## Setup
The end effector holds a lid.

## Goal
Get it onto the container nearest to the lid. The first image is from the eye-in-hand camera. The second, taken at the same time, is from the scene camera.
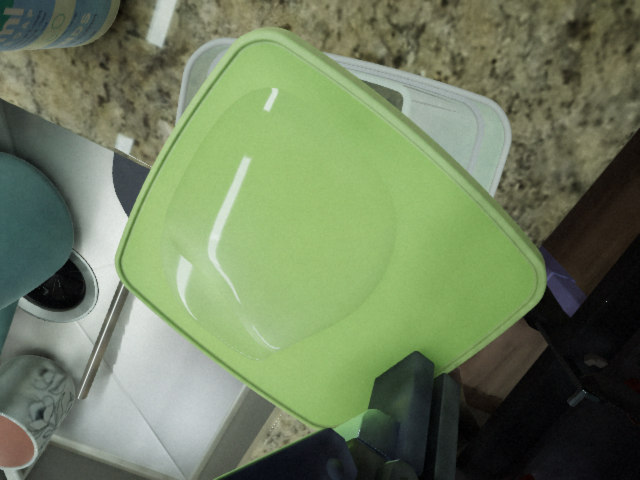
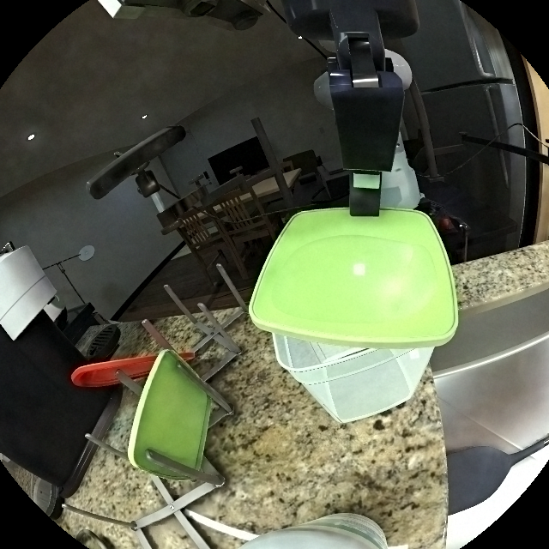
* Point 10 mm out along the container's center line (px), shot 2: (344, 272)
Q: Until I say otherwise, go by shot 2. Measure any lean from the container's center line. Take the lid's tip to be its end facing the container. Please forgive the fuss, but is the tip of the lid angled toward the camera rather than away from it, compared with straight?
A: No
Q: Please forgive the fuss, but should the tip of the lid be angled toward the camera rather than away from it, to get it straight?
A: Yes
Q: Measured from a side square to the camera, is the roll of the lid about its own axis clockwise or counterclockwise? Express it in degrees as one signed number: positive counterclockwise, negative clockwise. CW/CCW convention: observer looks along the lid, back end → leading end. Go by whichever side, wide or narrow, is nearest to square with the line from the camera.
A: -4
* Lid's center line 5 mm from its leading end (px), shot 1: (300, 276)
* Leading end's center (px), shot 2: (357, 261)
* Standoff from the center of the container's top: 16 mm
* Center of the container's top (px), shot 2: (347, 284)
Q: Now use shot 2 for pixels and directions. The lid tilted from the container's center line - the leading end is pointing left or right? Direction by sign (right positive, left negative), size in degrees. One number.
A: -8
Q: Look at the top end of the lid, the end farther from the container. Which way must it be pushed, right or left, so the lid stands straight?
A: Left
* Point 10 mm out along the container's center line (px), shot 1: (321, 238)
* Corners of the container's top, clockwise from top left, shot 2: (267, 271), (383, 229), (469, 304), (273, 382)
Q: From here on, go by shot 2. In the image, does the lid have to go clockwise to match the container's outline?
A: No.
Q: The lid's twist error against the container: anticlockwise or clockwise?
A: The twist error is clockwise.
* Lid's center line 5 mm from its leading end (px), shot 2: (357, 255)
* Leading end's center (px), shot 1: (304, 267)
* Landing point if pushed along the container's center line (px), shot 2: (361, 282)
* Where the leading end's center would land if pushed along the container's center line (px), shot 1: (308, 245)
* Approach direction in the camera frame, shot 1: [0.04, -0.43, 0.90]
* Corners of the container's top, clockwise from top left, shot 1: (178, 16), (538, 101), (423, 372), (159, 320)
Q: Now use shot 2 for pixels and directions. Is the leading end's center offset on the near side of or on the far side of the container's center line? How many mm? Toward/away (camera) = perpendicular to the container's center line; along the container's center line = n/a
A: 1 mm to the near side
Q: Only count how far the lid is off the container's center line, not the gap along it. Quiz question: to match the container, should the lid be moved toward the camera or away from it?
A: Away from it
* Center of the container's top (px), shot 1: (322, 225)
